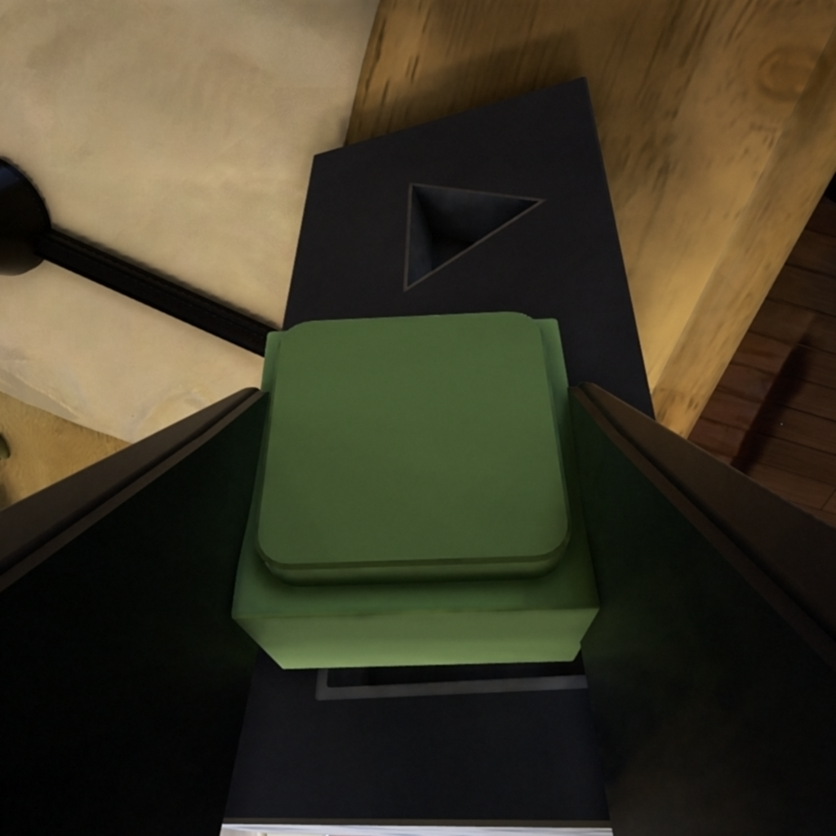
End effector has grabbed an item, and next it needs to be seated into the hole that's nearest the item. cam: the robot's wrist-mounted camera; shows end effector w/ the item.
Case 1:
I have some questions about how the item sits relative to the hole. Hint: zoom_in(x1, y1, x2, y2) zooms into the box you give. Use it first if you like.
zoom_in(160, 316, 680, 836)
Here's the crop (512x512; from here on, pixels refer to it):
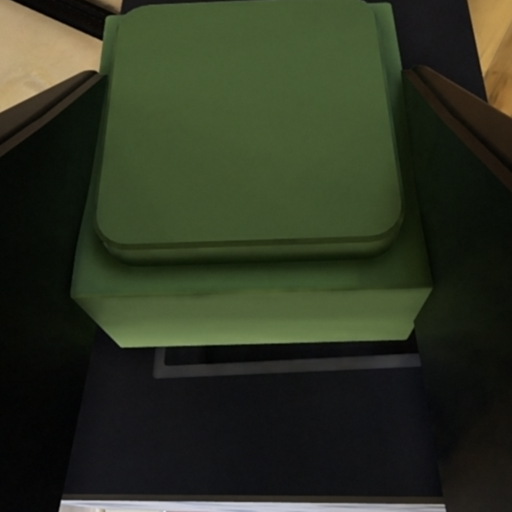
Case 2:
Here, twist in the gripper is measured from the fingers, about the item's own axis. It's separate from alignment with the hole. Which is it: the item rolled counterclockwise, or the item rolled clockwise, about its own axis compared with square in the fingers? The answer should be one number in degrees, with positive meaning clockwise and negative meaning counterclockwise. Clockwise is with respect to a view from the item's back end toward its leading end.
-2
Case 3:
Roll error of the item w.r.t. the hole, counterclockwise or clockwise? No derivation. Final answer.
counterclockwise
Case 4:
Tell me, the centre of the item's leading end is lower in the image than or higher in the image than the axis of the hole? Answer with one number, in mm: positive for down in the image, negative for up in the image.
+3.6
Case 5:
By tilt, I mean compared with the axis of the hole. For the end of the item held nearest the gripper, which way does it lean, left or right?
right
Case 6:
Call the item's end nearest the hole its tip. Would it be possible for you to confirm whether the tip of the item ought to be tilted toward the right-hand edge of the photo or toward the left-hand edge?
It ought to be tilted toward the right-hand edge.
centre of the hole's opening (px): [287, 232]
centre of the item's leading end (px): [259, 209]
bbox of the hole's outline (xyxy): [162, 111, 426, 366]
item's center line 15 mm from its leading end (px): [252, 152]
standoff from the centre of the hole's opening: 15.7 mm
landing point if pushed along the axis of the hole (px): [293, 255]
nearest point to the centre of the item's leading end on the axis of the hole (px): [252, 184]
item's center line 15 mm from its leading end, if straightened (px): [214, 151]
